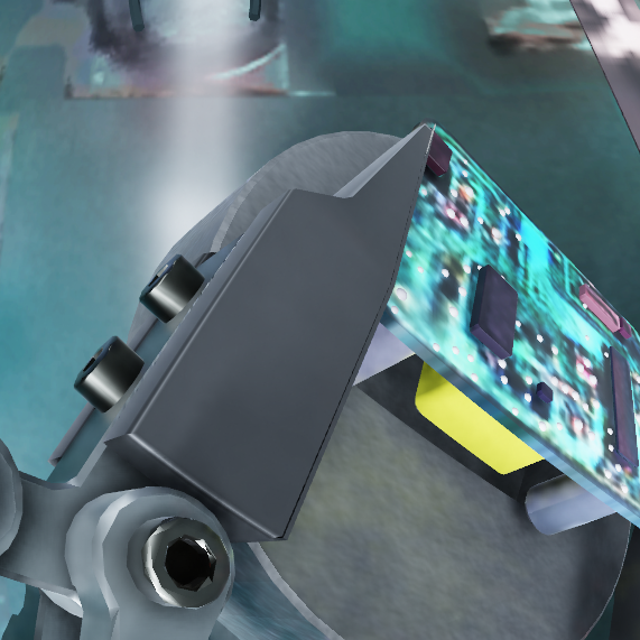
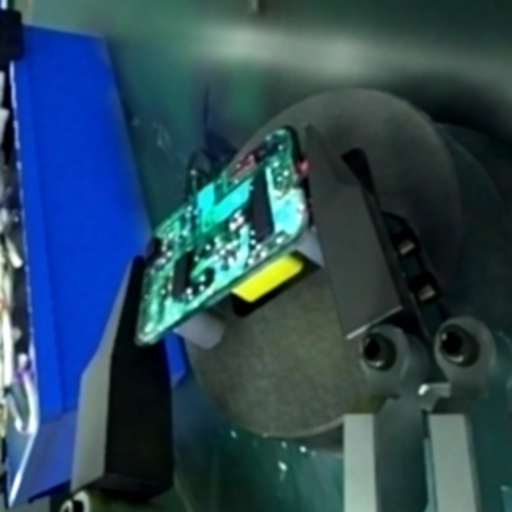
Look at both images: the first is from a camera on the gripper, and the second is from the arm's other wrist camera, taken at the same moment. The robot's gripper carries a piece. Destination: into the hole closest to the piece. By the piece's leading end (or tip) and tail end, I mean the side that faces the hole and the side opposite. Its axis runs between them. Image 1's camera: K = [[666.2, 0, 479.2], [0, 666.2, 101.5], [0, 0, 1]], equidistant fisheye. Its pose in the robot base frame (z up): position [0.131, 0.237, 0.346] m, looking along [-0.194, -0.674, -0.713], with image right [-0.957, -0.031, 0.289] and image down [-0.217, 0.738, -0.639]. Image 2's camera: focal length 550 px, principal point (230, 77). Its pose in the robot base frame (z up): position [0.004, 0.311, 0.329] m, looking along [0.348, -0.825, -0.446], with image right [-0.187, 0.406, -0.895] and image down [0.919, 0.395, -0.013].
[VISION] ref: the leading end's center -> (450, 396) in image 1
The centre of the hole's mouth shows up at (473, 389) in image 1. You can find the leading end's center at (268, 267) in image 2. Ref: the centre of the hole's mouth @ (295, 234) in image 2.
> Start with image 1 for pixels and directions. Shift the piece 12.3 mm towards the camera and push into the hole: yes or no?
No. That move goes the wrong way. Tilt the piece's tail end 4 deg down in the image and 5 deg towards the camera, pivoting on its leading end. Shift the piece 12.3 mm away from the camera. Then guide it straight in.
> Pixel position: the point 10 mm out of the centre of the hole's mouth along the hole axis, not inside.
(518, 372)
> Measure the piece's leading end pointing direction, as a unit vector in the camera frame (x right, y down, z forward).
[-0.76, 0.56, 0.33]
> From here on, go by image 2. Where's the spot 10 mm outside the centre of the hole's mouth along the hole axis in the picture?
(272, 220)
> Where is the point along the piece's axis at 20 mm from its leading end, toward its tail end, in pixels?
(217, 234)
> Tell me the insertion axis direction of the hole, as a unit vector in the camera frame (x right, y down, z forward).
[0.71, 0.52, 0.47]
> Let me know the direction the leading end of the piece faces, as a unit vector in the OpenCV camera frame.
[0.72, 0.59, 0.37]
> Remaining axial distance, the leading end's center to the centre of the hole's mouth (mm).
5.0 mm
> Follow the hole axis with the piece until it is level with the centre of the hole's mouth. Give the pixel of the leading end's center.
(280, 273)
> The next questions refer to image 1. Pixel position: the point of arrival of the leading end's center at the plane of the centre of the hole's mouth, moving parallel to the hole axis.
(428, 404)
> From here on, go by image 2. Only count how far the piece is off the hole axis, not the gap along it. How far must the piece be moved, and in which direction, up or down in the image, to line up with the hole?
12.1 mm up
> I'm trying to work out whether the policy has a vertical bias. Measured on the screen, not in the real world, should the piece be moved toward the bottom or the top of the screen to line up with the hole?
Top
